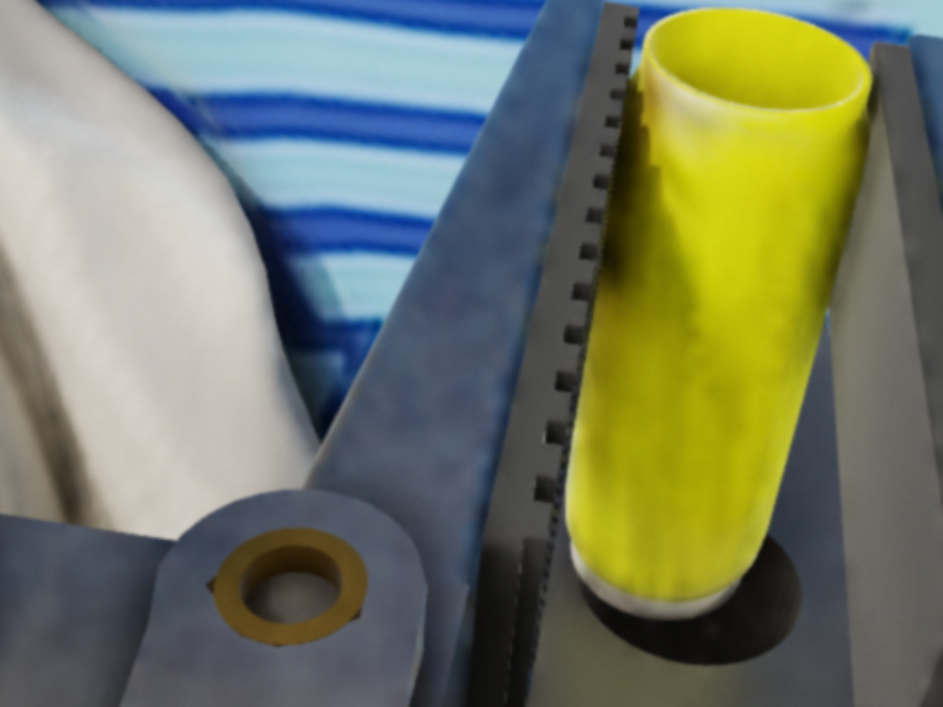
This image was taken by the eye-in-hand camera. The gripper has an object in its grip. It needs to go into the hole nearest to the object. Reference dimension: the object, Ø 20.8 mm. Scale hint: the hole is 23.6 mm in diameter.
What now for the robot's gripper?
Swing the object's rear end 4 degrees away from the camera, pivoting on its leading end. Move the object 3.8 mm right and 1.7 mm towards the camera. Then slide it straight in.
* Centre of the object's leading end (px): [657, 551]
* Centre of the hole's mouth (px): [689, 576]
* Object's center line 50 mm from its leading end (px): [741, 136]
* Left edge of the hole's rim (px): [578, 550]
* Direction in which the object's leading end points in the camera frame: [-0.11, 0.80, 0.59]
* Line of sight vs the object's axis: 43 degrees
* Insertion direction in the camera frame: [-0.13, 0.83, 0.54]
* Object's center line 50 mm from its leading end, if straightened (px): [745, 119]
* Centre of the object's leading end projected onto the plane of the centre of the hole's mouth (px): [656, 556]
